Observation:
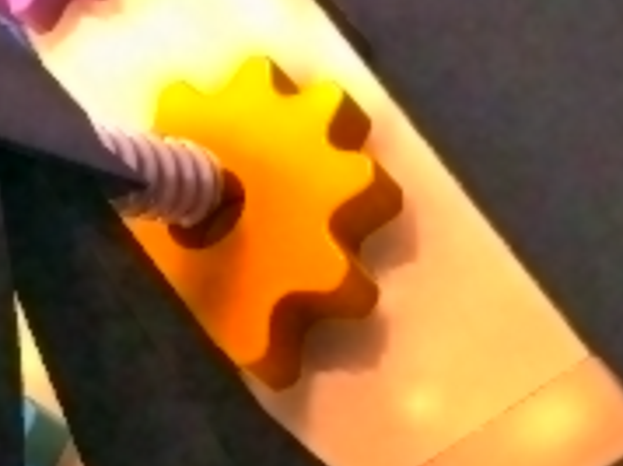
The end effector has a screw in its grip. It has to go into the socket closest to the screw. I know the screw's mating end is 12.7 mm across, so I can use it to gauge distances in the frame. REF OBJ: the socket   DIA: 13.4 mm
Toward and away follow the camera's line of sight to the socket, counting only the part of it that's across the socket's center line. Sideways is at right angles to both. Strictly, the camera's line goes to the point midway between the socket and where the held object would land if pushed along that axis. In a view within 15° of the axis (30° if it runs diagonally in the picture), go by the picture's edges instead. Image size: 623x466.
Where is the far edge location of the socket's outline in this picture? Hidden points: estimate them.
[179, 186]
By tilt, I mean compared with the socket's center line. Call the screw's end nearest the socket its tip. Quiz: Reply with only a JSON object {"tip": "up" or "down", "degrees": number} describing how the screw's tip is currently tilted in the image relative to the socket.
{"tip": "up", "degrees": 20.0}
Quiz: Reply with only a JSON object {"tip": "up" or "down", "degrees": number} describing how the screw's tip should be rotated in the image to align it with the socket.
{"tip": "down", "degrees": 20.0}
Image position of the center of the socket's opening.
[204, 208]
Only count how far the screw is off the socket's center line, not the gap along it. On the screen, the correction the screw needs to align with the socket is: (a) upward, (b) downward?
(b) downward
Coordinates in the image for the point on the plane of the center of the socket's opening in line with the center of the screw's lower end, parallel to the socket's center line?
[211, 193]
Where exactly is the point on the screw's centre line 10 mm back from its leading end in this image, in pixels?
[151, 173]
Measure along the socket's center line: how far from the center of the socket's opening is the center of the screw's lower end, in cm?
0.39 cm
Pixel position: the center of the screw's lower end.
[197, 181]
